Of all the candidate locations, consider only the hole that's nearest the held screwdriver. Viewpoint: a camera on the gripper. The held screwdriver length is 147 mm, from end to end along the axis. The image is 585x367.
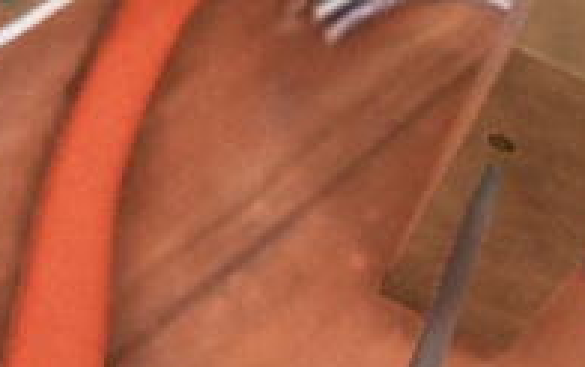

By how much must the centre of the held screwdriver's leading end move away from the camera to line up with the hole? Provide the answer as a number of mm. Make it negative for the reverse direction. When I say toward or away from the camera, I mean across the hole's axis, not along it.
3.4
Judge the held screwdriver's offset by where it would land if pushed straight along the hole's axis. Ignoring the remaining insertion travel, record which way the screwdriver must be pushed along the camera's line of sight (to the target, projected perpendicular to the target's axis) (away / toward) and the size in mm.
Away, 3.4 mm
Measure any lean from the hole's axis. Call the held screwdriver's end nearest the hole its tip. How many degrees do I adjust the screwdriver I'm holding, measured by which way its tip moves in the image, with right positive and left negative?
3.2°
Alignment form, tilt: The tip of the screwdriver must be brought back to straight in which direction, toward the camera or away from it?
The tip must be brought back 8.7° toward the camera.
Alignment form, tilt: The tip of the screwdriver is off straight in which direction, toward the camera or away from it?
The tip is off straight by 8.7° away from the camera.
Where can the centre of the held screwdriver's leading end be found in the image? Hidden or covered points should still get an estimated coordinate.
(493, 168)
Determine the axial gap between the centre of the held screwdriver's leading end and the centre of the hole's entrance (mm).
6.9
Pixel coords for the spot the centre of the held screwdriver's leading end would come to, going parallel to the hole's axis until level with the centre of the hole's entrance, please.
(507, 134)
